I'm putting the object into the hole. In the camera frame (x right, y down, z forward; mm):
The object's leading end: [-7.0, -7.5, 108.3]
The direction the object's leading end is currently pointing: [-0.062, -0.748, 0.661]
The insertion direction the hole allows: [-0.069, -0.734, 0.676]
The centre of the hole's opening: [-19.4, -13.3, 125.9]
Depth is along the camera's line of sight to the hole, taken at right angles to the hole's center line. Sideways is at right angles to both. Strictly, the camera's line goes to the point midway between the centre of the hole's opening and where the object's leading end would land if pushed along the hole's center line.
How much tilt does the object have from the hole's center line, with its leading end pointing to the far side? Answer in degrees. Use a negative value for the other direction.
-1

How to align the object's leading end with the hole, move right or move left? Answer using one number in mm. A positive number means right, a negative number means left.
-10.5

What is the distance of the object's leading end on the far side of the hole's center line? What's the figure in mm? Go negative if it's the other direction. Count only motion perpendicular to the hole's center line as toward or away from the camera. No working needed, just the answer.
-10.1
